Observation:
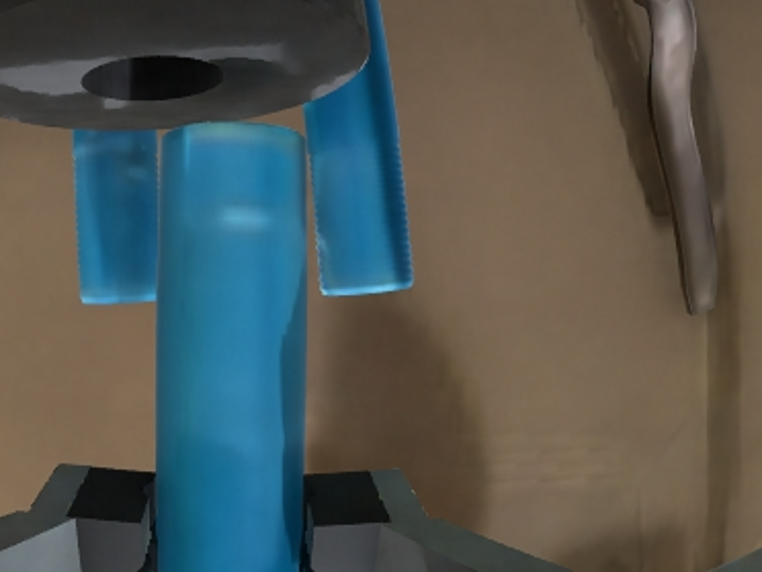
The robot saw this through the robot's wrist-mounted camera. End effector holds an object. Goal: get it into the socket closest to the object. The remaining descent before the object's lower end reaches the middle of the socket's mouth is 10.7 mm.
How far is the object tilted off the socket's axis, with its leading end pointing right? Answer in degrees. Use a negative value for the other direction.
4.9
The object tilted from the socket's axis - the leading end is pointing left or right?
right
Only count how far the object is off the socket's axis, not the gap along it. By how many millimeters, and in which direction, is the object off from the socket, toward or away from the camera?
2.7 mm toward the camera
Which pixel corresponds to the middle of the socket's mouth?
[152, 80]
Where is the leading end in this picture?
[233, 139]
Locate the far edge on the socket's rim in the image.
[157, 100]
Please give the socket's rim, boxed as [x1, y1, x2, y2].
[81, 55, 223, 101]
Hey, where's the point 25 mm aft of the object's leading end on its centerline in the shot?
[231, 310]
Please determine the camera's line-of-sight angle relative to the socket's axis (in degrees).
71.9
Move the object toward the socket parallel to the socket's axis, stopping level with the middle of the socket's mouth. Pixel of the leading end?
[228, 70]
